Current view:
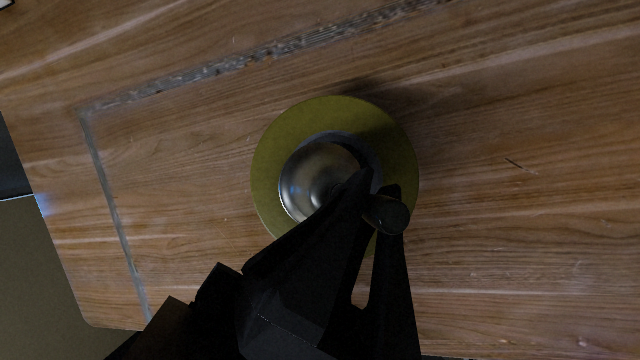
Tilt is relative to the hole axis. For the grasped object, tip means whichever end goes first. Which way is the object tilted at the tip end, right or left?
Left
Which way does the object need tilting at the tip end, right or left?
Right
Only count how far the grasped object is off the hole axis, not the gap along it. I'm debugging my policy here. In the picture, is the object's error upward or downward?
Downward
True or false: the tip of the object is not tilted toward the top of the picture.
False
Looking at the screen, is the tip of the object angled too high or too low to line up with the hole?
Too high
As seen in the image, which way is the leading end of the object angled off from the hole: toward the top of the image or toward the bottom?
top
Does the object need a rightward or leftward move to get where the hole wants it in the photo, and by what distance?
Rightward, 10 mm
